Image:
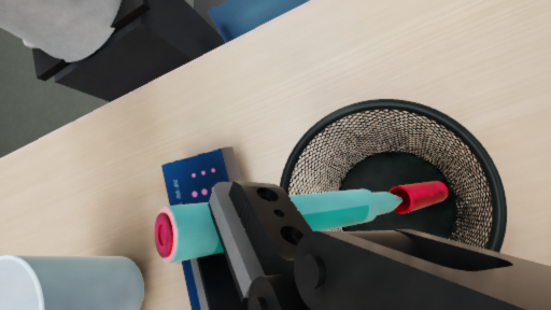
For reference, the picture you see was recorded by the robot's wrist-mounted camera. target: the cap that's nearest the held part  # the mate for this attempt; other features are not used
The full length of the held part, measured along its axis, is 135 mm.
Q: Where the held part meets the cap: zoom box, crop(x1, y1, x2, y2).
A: crop(370, 140, 480, 250)
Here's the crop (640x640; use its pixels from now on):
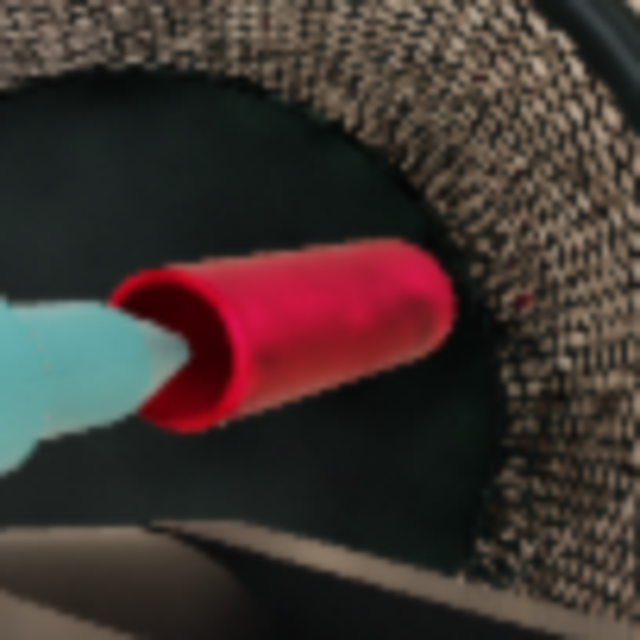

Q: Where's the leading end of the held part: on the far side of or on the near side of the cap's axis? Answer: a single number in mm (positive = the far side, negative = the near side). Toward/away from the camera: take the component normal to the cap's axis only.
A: -5

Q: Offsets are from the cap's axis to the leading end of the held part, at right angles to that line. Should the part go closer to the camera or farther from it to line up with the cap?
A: Farther

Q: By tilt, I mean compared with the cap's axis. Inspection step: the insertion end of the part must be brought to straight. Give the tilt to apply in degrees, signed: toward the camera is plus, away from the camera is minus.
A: 6.6°

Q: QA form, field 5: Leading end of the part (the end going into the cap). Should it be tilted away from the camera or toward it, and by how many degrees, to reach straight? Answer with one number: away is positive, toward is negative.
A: -6.6°

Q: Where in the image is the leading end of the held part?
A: (175, 350)

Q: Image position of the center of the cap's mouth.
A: (168, 350)

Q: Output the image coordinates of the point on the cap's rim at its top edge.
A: (147, 282)

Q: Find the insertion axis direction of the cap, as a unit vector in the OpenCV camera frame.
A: [0.82, -0.05, 0.57]

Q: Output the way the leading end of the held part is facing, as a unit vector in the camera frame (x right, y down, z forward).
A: [0.76, 0.02, 0.65]

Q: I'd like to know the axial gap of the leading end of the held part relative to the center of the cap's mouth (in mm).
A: 6 mm

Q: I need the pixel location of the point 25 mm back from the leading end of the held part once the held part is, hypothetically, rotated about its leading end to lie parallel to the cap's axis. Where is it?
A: (10, 388)

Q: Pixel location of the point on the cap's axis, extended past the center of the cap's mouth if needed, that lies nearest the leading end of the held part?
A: (133, 358)

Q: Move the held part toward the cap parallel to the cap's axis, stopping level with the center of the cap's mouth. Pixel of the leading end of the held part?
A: (211, 342)
